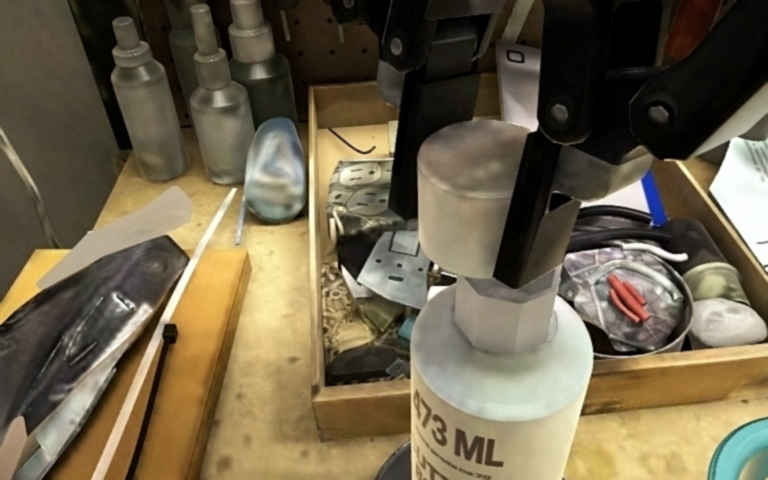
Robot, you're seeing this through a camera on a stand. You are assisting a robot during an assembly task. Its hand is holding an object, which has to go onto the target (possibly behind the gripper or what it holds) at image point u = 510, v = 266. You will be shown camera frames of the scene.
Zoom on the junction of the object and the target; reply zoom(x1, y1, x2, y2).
zoom(320, 60, 620, 360)
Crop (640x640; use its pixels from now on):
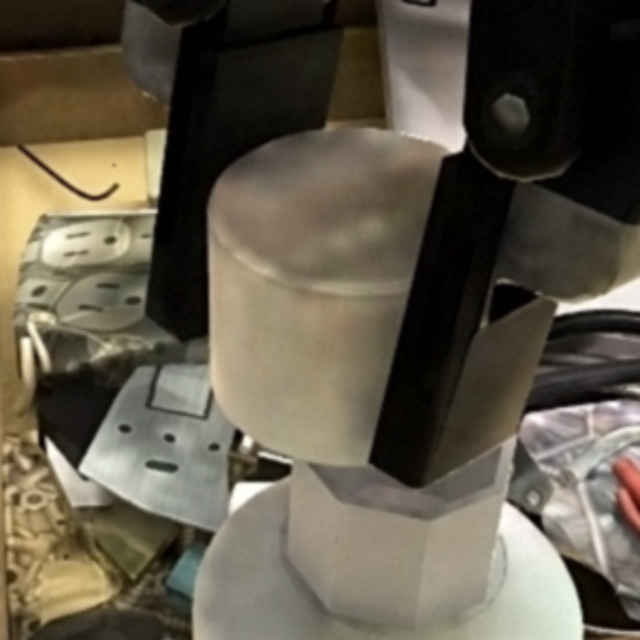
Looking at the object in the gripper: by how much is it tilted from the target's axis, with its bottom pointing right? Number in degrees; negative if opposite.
1
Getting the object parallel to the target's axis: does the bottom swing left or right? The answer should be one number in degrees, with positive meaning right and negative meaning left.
-1
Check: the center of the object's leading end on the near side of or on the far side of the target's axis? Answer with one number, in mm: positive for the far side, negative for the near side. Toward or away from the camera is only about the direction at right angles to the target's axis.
5.7
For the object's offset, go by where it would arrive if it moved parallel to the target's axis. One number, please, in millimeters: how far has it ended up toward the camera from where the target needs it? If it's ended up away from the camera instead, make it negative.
-5.7 mm
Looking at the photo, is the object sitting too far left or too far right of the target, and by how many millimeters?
Too far left, 8.2 mm
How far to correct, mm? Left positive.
-8.2 mm
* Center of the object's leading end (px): (343, 376)
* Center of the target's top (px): (406, 439)
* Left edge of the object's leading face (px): (212, 364)
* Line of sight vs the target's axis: 47°
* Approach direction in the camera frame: [0.03, 0.76, 0.65]
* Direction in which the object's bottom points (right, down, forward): [0.05, 0.76, 0.65]
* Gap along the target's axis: 4.1 mm
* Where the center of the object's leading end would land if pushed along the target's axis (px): (341, 401)
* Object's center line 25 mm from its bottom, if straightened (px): (357, 203)
